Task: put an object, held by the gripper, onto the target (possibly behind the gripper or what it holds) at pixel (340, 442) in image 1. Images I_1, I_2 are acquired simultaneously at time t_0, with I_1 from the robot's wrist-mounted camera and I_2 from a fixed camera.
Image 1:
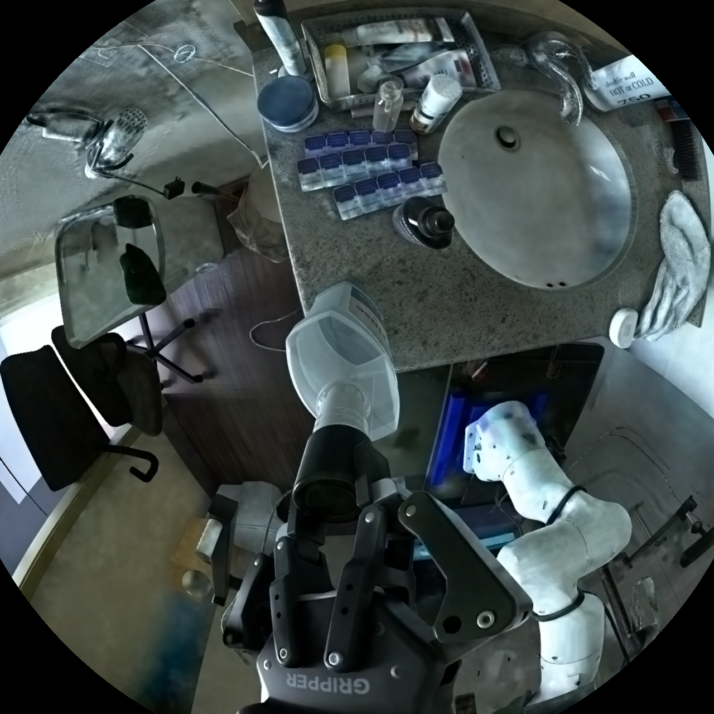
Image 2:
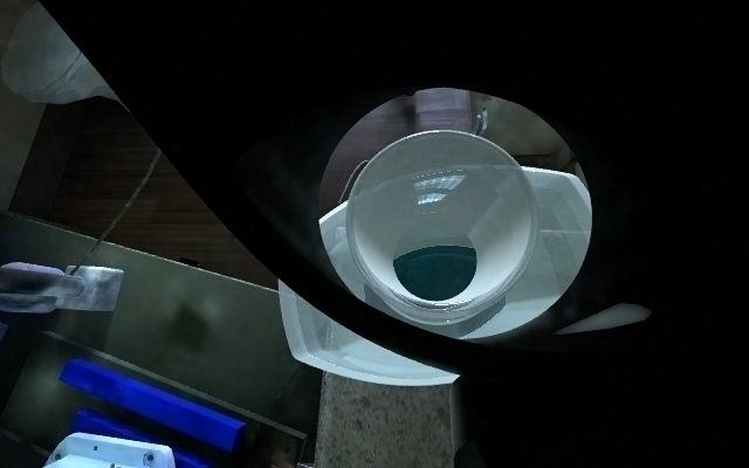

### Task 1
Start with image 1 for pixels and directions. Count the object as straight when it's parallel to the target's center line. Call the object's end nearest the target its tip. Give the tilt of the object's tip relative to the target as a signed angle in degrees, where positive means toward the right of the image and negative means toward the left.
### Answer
+2°
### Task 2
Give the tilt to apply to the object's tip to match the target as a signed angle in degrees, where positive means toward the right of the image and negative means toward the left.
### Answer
-2°
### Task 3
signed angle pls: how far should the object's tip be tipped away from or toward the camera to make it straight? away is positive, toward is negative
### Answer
-4°
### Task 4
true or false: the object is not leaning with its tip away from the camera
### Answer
false
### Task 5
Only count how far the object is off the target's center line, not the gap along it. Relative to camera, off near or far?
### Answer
Near
